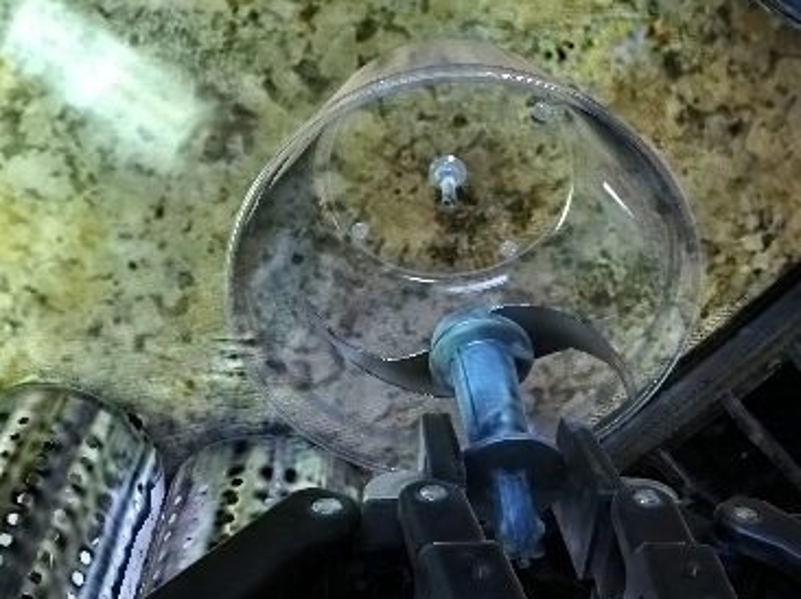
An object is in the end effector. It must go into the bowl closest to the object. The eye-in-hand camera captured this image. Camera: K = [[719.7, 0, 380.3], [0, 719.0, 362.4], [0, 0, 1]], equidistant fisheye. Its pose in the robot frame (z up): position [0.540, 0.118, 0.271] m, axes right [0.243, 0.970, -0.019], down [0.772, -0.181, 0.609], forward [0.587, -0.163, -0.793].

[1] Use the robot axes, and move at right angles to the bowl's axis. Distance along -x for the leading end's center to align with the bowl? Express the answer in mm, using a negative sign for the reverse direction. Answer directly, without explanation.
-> 9.5

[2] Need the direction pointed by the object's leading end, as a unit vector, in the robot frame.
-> [0.01, -0.01, -1.00]

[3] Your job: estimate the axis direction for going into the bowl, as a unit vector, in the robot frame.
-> [0.00, 0.00, -1.00]

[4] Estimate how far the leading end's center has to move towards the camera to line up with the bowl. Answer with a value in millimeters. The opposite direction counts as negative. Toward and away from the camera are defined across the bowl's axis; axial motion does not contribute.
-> 9.4

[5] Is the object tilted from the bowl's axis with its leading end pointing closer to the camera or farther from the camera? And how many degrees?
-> 0 degrees

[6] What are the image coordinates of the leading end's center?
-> (478, 341)

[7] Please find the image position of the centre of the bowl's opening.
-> (466, 310)

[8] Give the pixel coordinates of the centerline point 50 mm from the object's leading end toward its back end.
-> (498, 466)

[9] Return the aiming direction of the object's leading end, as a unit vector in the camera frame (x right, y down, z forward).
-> [0.01, -0.60, 0.80]

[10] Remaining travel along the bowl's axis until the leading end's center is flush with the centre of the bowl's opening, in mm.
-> 2.2 mm

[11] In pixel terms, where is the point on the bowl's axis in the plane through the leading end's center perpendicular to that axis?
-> (467, 315)

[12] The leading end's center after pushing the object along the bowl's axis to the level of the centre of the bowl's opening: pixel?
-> (477, 336)

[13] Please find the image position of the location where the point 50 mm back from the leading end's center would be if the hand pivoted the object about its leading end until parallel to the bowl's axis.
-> (496, 468)

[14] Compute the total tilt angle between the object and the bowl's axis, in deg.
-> 1 degree
